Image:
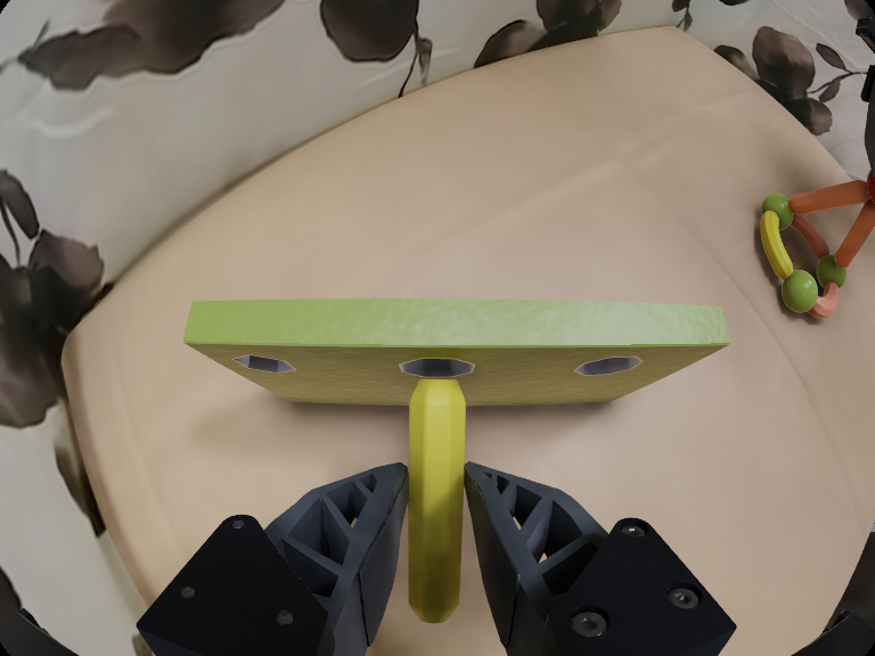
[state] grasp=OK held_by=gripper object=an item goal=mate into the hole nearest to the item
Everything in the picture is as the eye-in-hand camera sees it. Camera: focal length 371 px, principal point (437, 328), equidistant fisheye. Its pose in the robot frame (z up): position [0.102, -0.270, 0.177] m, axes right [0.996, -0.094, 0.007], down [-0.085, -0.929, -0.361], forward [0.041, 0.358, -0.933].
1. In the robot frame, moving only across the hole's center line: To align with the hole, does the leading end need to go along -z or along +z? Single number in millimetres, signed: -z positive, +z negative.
-2
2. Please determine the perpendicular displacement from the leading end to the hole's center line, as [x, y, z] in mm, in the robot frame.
[-0.3, 0.0, 2.1]
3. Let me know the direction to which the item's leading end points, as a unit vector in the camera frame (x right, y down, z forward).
[0.02, -0.99, 0.16]
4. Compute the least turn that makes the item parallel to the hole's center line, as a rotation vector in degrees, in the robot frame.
[-12, 1, 1]
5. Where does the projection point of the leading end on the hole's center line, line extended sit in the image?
(437, 377)
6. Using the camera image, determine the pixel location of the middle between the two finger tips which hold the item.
(436, 475)
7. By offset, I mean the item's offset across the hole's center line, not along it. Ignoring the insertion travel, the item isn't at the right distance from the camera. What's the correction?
Bring it closer to the camera.
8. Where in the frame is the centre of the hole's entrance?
(437, 368)
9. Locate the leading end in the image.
(438, 379)
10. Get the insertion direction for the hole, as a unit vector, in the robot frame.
[0.10, 1.00, 0.00]
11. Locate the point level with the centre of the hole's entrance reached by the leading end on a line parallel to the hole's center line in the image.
(438, 370)
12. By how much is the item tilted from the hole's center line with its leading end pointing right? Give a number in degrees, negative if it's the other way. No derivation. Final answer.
1
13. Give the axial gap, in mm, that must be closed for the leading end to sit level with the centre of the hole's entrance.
3 mm
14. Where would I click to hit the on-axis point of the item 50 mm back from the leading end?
(434, 529)
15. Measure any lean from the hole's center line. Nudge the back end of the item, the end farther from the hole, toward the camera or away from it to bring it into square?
Toward the camera
